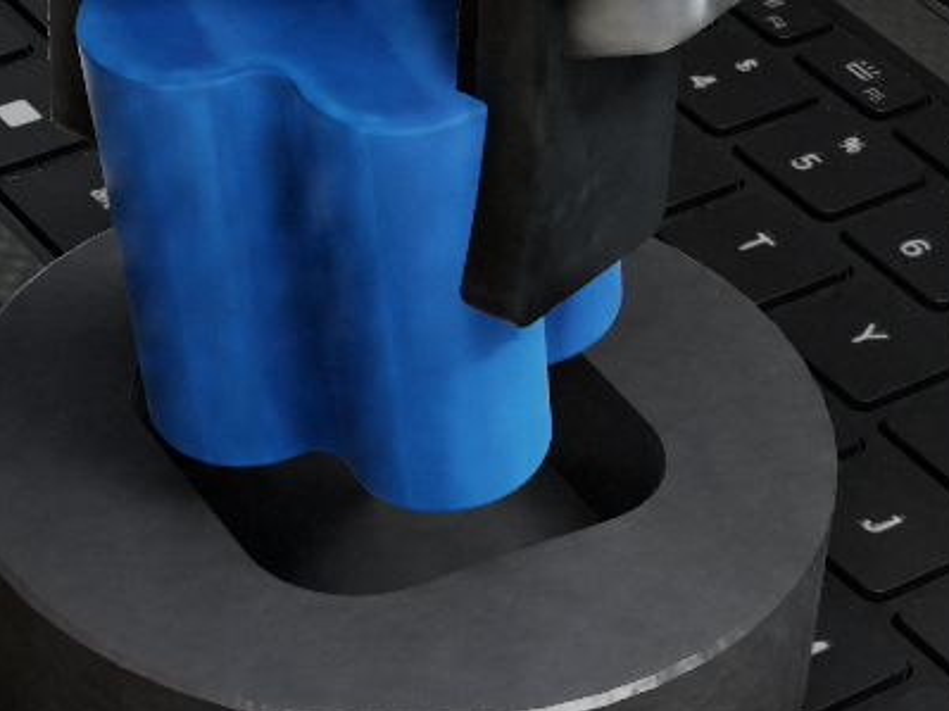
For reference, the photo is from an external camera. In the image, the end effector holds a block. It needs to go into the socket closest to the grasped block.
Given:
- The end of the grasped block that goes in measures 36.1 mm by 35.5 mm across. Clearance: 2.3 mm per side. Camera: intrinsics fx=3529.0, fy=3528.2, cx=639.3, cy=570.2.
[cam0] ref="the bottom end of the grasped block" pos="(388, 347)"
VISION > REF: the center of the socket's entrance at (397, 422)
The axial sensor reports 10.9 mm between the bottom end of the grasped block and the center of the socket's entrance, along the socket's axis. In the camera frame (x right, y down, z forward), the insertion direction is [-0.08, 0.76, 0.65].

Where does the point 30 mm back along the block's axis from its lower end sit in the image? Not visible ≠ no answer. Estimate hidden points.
(358, 74)
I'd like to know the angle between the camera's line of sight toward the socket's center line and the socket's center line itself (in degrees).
52 degrees
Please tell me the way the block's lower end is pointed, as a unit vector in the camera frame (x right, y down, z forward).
[0.03, 0.68, 0.73]
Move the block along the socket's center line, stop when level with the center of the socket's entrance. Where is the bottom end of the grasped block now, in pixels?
(383, 445)
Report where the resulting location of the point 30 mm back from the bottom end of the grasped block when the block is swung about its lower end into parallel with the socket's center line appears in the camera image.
(402, 51)
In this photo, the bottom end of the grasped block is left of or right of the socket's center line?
left
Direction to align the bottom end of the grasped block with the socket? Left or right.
right
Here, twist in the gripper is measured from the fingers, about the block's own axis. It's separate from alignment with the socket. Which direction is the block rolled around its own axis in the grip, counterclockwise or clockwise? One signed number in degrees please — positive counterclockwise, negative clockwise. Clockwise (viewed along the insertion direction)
14
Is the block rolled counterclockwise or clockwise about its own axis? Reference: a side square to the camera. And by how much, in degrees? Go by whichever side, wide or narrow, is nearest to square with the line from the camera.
clockwise, 26 degrees
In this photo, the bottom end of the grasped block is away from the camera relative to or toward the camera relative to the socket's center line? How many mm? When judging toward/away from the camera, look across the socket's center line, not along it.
toward, 3 mm
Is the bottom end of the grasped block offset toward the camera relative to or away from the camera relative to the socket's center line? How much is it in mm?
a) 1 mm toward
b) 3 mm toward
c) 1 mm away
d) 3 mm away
b
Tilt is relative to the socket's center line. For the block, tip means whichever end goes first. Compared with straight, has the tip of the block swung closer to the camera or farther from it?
farther
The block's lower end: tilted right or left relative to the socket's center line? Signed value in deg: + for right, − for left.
7
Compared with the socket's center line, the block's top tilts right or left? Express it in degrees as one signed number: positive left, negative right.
7
